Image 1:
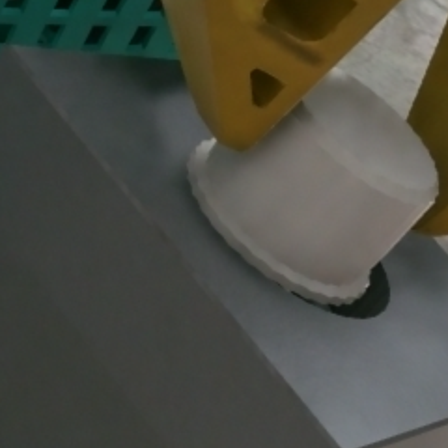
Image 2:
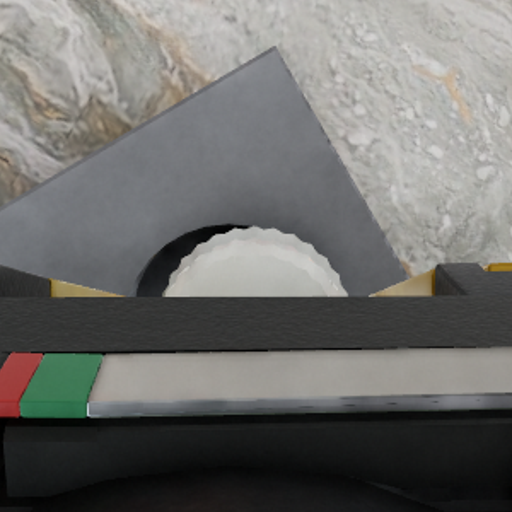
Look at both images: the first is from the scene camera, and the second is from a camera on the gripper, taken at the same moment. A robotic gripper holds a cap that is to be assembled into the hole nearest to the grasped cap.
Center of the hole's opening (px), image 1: [294, 230]
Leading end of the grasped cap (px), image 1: [277, 223]
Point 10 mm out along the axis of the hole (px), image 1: [334, 183]
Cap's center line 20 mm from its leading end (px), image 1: [360, 128]
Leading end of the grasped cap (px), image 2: [254, 322]
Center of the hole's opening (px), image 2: [228, 329]
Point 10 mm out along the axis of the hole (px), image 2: [227, 341]
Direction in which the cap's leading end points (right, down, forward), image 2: [0.03, -0.02, 1.00]
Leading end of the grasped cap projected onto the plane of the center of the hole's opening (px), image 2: [254, 321]
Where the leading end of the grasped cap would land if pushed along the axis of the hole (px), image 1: [274, 227]
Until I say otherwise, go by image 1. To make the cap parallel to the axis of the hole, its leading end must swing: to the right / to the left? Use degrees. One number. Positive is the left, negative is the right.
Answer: -1
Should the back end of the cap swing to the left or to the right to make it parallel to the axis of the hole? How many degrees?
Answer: Left, 1 deg
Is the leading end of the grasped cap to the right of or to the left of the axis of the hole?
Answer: Left
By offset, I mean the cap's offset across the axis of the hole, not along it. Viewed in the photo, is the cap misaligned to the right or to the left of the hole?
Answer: Left
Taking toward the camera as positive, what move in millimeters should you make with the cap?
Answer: -4 mm
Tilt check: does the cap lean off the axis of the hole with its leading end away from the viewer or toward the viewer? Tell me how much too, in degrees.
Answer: 0 deg
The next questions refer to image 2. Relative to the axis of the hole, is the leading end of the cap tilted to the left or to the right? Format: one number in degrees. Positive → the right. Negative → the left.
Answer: 1
